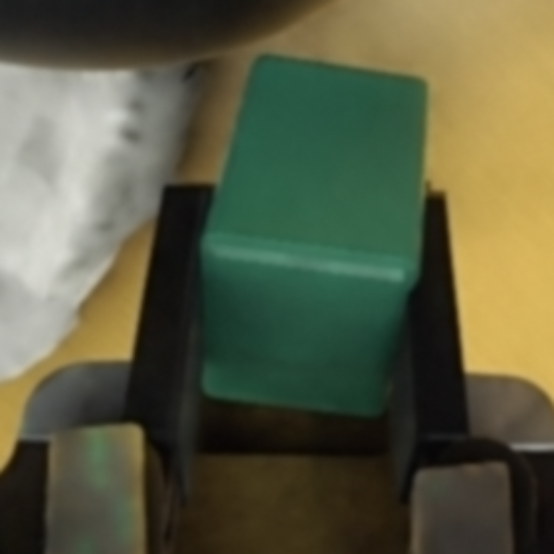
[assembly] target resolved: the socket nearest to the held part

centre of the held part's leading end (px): (309, 305)
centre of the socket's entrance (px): (297, 328)
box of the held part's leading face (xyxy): [201, 207, 399, 422]
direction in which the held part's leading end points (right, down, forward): [-0.16, 0.71, 0.68]
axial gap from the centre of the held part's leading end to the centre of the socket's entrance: 4.7 mm
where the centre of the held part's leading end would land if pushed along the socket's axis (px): (310, 320)
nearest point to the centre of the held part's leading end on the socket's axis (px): (296, 313)
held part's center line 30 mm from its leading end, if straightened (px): (305, 197)
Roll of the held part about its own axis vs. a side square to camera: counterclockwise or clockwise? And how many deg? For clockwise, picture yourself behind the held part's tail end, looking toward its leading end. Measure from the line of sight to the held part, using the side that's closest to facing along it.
clockwise, 2°
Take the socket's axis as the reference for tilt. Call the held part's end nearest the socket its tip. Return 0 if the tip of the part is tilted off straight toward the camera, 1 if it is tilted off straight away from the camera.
0
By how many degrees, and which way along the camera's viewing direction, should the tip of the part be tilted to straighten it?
4° away from the camera
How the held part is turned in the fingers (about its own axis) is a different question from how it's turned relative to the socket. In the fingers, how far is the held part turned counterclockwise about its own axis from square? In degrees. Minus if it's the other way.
-6
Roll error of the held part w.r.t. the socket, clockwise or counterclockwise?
clockwise
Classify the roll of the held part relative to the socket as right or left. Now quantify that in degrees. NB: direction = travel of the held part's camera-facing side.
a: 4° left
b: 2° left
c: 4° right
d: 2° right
a
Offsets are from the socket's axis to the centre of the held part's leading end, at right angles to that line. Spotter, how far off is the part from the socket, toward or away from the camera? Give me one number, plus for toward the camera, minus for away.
-1.4 mm
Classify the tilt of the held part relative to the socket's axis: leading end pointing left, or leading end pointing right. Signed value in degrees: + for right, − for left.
-6
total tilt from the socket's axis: 7°
